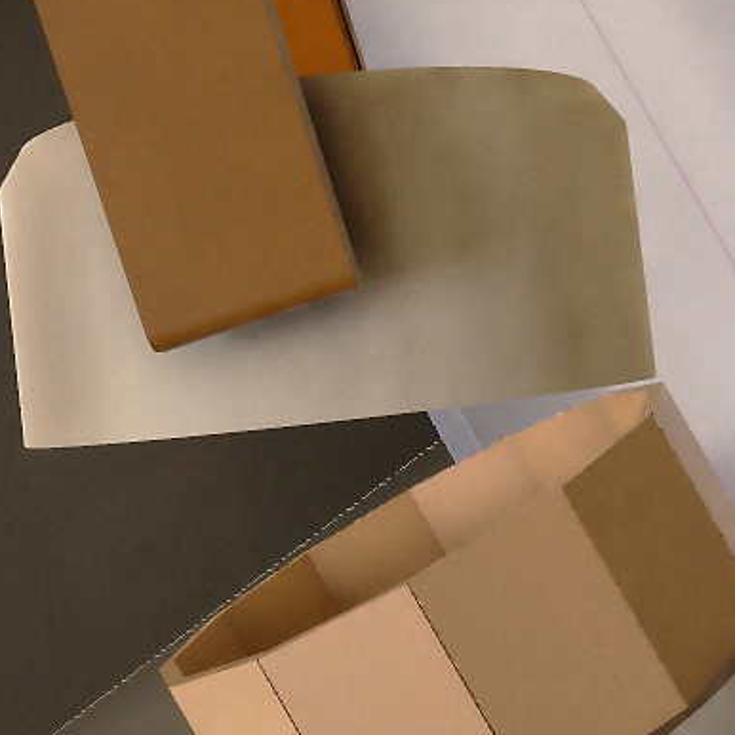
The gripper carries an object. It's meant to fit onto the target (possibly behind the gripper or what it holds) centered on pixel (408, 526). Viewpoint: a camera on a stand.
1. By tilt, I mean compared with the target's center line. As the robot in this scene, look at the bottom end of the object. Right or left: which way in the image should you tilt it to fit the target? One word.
right

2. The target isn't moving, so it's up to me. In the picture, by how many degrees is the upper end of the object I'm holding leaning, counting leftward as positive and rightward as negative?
-23.8°

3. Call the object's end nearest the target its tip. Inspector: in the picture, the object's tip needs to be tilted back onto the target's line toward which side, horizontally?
Right
